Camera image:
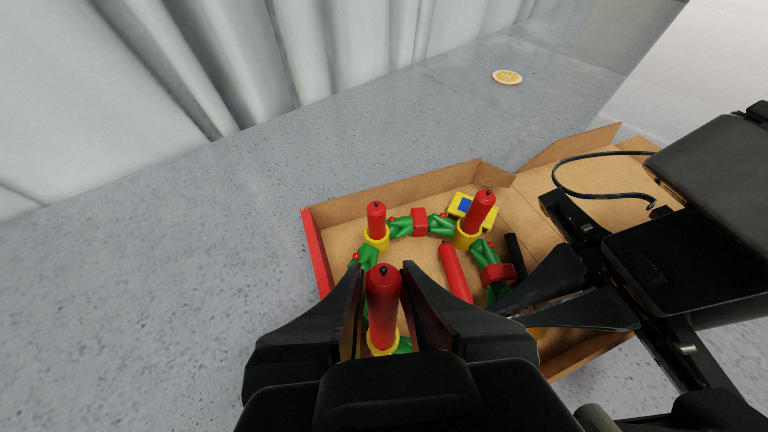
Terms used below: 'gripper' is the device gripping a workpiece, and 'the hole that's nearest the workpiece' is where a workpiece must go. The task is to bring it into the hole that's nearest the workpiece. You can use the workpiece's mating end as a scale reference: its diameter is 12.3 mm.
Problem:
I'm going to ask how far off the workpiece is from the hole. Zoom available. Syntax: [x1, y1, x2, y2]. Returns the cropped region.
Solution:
[330, 290, 430, 390]
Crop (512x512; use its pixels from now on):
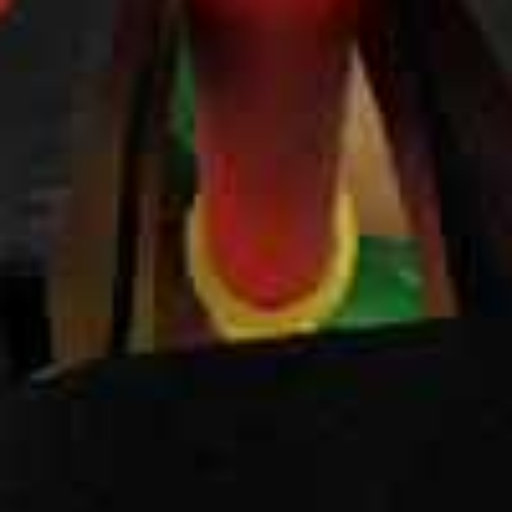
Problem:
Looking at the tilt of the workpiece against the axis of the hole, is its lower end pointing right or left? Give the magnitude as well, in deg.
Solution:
0 degrees
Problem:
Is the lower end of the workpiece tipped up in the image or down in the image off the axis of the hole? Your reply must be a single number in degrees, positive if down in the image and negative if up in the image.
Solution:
12
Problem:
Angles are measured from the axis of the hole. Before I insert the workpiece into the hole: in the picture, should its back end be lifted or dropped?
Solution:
Dropped
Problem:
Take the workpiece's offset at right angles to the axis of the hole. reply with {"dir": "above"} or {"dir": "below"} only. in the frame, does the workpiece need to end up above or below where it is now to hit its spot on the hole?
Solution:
{"dir": "above"}
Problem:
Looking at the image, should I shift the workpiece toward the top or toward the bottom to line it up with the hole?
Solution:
Shift it toward the top of the image.
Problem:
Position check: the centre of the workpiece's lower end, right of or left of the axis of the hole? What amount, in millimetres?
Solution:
0 mm
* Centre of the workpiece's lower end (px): [268, 263]
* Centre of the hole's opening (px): [271, 236]
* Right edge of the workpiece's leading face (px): [314, 263]
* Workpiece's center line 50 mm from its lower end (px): [271, 80]
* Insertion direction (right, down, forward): [-0.01, 0.58, 0.82]
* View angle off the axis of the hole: 8 degrees
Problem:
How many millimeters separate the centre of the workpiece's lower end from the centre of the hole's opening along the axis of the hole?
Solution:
Can't tell exactly from nearly end-on: probably 3 to 23 mm. A look from the side would settle it.
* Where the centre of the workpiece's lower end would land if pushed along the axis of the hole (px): [267, 275]
